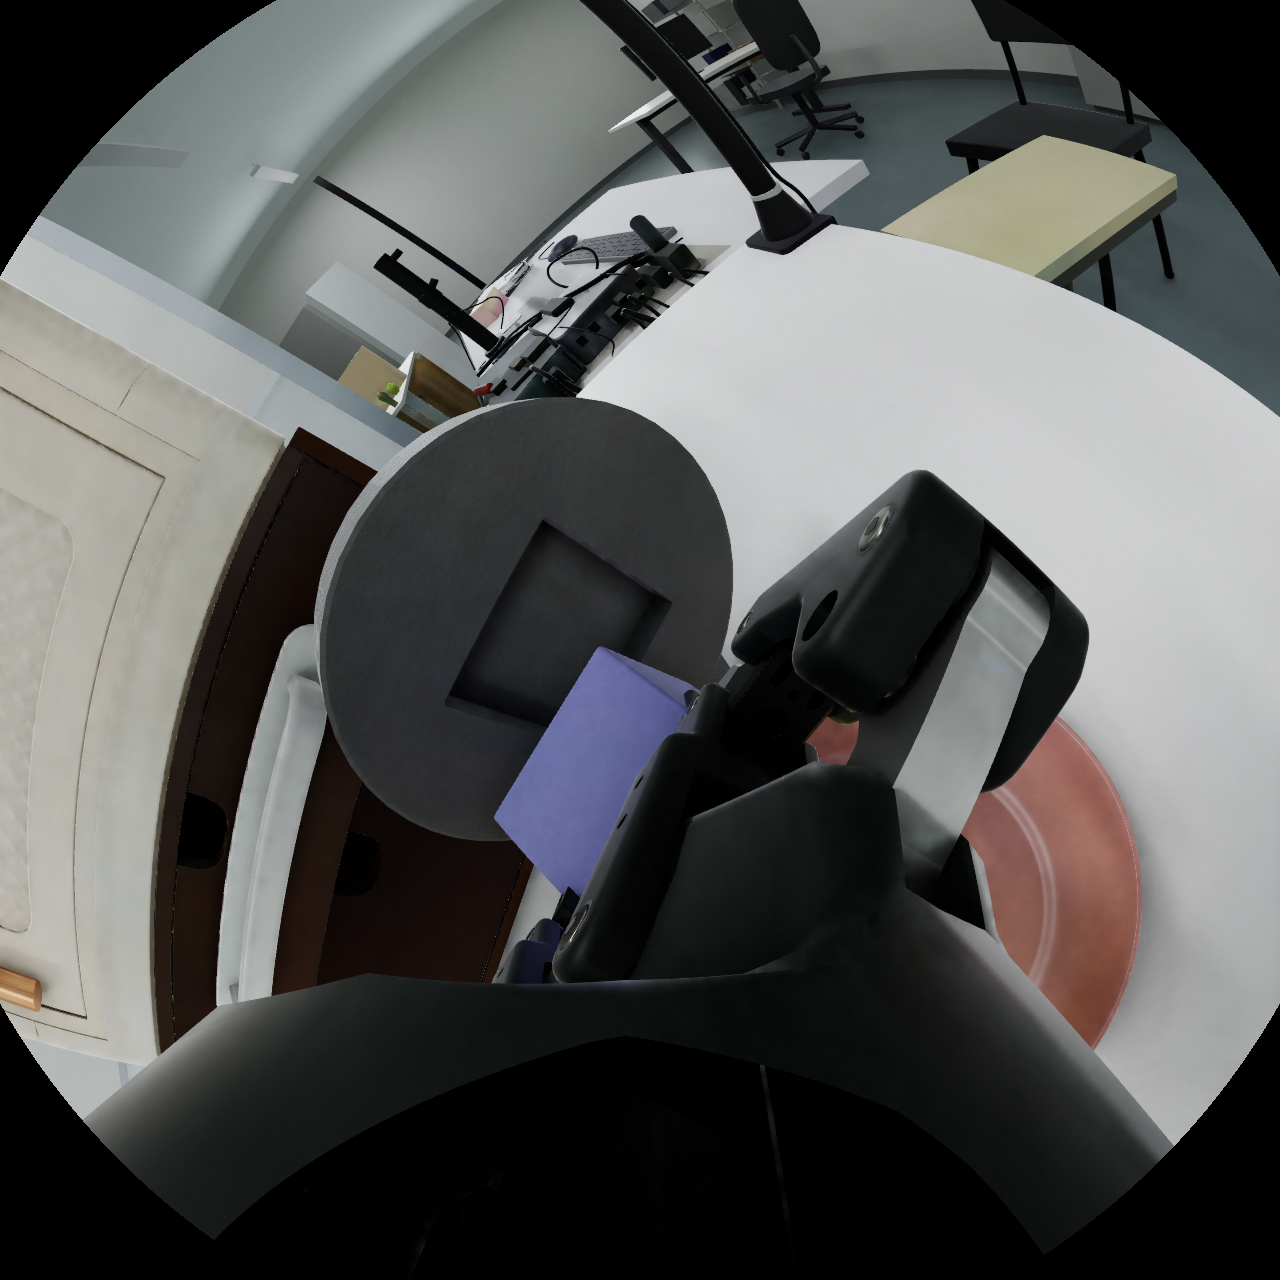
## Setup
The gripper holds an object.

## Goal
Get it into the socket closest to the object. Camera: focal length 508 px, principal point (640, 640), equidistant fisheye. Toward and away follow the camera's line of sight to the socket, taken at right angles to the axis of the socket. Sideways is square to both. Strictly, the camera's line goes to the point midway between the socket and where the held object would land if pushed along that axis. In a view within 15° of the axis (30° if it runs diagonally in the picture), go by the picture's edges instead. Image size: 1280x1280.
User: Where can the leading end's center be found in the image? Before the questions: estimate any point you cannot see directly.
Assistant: (600, 743)

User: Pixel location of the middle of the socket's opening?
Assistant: (569, 648)

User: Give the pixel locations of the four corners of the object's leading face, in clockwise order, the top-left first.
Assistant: (597, 643), (688, 682), (602, 810), (491, 817)

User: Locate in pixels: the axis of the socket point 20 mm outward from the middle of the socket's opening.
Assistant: (606, 673)

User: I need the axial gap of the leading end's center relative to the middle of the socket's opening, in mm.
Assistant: 15.1 mm

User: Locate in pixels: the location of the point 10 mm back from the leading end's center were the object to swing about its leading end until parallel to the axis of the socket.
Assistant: (618, 759)

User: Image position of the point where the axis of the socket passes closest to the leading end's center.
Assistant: (596, 667)

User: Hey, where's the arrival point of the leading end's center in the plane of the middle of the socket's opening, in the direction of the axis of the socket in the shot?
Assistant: (575, 722)

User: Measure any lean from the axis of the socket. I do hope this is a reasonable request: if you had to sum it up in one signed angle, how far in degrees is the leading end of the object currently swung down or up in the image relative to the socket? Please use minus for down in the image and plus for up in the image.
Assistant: +2°

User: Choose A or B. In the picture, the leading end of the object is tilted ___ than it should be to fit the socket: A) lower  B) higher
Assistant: B

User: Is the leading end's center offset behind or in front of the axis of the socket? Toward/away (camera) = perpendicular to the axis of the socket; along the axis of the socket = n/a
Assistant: behind

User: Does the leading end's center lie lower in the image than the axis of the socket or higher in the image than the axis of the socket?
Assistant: lower

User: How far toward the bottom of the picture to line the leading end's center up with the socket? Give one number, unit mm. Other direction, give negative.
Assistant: -17.7

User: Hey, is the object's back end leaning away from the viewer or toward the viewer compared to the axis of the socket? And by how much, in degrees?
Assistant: away, 14°

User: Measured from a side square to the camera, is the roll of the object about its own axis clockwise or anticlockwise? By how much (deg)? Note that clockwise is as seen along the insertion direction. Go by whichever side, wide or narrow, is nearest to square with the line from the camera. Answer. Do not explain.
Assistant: anticlockwise, 18°

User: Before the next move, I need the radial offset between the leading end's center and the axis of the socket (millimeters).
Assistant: 27.9 mm
